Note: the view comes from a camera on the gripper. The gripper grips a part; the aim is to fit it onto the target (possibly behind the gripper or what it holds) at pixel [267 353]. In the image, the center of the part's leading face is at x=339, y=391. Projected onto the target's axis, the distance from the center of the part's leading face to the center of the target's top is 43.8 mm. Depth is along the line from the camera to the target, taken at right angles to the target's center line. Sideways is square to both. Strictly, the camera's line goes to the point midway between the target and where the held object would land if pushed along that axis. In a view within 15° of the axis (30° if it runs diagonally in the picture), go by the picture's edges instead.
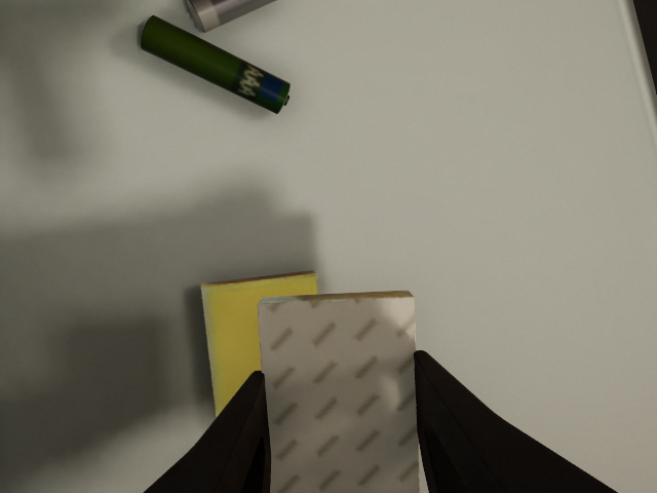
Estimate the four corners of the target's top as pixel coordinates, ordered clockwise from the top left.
x=200, y=289, x=316, y=275, x=327, y=410, x=217, y=431

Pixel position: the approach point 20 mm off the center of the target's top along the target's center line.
x=275, y=378

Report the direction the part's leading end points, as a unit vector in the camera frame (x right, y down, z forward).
[0.00, -0.10, 0.99]

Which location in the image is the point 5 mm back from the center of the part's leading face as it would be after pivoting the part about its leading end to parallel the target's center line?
x=345, y=400

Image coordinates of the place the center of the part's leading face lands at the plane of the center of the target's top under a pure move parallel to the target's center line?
x=305, y=334

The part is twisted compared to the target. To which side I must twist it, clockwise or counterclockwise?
Counterclockwise

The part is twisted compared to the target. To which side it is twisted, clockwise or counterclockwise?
Clockwise

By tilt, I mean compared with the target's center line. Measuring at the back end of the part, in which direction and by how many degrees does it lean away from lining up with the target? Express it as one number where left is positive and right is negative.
+12°

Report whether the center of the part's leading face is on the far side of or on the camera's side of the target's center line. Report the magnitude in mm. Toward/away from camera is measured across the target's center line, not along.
0 mm

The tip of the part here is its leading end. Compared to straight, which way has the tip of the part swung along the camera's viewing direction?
Away from the camera

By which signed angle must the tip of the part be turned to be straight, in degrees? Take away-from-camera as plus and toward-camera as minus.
-8°

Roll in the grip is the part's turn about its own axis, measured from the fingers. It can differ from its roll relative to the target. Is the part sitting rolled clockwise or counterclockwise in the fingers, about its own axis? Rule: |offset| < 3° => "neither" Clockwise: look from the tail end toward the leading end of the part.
neither
